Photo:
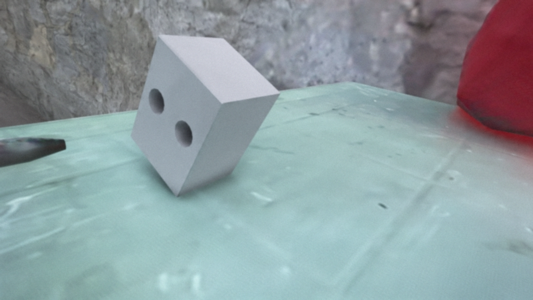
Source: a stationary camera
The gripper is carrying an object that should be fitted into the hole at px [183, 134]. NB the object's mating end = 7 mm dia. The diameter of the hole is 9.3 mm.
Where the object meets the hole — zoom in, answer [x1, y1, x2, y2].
[0, 0, 290, 290]
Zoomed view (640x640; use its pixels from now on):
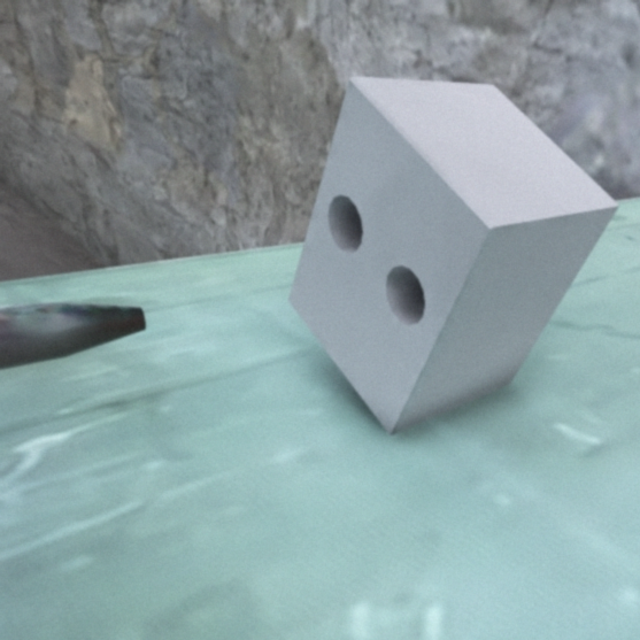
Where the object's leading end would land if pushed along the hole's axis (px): [370, 272]
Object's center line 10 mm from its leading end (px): [36, 332]
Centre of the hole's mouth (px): [405, 295]
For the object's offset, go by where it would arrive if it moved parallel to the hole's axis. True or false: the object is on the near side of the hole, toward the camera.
False
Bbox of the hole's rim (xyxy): [385, 265, 425, 325]
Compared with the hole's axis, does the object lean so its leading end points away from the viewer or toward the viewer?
Toward
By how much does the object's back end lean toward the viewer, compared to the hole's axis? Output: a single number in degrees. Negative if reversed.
-5.3
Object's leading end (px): [142, 318]
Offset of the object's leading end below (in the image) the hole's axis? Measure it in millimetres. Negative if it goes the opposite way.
-4.6
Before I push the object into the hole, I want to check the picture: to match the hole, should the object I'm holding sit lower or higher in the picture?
lower
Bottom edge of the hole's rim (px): [412, 325]
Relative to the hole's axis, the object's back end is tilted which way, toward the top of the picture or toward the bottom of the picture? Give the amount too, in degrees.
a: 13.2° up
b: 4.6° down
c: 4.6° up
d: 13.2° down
c
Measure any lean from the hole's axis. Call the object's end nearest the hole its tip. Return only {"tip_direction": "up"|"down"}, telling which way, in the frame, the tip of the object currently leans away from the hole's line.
{"tip_direction": "down"}
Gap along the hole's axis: 32.2 mm
